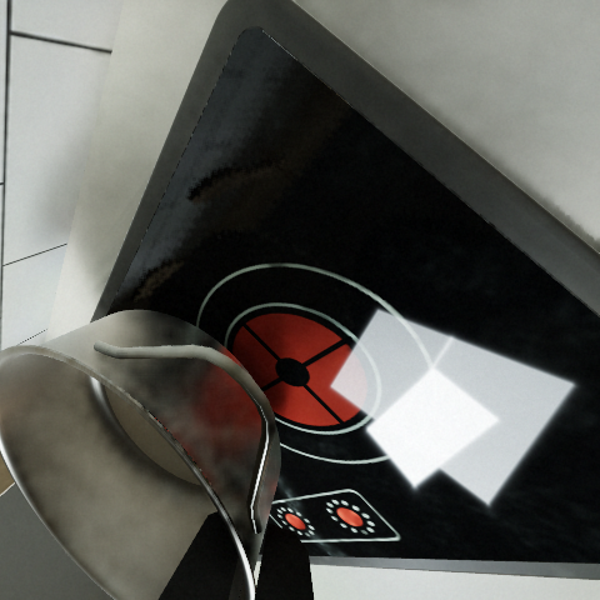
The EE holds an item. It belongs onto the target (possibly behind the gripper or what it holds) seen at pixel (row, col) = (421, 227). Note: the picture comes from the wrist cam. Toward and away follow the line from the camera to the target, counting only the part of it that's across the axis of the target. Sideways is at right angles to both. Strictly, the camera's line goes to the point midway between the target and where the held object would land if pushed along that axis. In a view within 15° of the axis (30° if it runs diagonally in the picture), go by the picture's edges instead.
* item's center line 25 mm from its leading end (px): (140, 445)
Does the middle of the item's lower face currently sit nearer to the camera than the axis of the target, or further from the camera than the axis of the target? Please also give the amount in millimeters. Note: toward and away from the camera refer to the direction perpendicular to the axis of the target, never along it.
nearer, 6 mm
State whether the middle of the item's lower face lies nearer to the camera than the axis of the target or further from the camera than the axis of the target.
nearer
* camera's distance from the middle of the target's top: 17.4 cm
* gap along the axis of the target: 18 mm
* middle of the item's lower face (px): (173, 408)
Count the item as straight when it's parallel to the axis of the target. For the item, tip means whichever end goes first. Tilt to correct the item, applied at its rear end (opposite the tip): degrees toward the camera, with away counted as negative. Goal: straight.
-8.3°
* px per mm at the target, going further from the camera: 1.1
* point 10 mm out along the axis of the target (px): (217, 436)
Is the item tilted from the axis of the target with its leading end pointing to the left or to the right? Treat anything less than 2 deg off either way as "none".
none
